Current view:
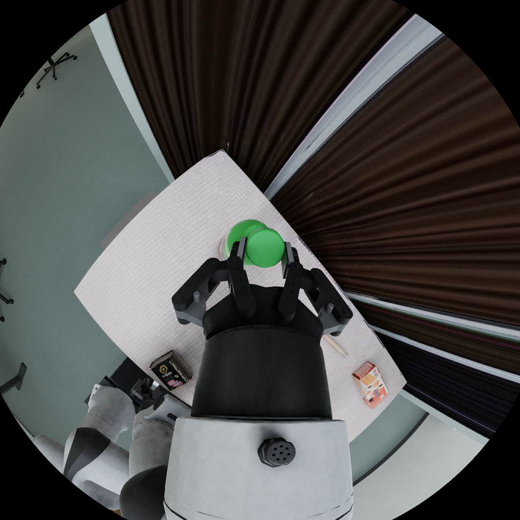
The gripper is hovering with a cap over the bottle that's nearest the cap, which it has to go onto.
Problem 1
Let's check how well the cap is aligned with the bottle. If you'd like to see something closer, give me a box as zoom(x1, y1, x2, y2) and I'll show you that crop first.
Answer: zoom(210, 200, 310, 300)
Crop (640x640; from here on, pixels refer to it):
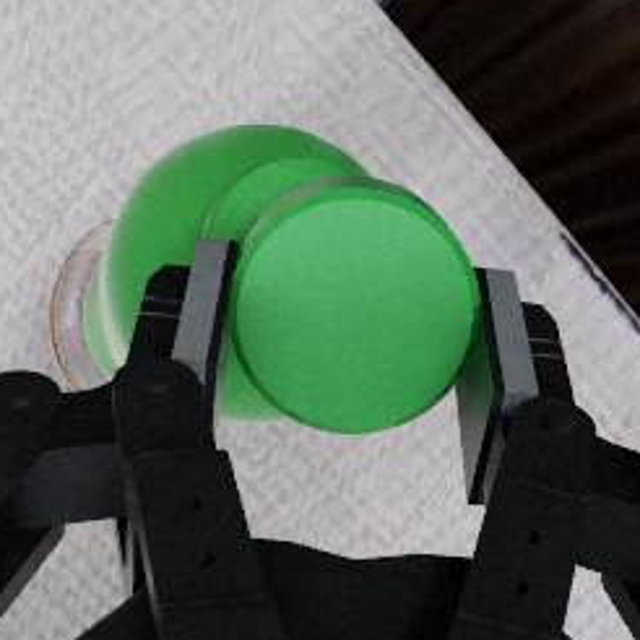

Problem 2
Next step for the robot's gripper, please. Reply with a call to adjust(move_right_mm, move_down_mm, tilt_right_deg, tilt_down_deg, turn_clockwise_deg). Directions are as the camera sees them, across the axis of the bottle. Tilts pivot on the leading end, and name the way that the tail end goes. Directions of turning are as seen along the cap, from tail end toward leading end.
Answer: adjust(-6.2, -8.3, 11, -16, 0)

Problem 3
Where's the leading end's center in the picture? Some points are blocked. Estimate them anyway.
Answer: [350, 292]

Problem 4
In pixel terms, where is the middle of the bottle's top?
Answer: [303, 249]

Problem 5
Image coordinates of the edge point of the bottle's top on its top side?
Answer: [303, 156]

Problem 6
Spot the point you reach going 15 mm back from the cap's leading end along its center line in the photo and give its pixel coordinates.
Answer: [354, 312]

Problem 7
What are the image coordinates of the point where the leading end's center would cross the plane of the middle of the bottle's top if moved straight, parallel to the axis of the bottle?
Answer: [337, 296]

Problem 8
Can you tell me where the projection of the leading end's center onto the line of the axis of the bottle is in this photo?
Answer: [315, 243]

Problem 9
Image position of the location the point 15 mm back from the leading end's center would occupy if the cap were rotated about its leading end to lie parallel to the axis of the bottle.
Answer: [372, 286]
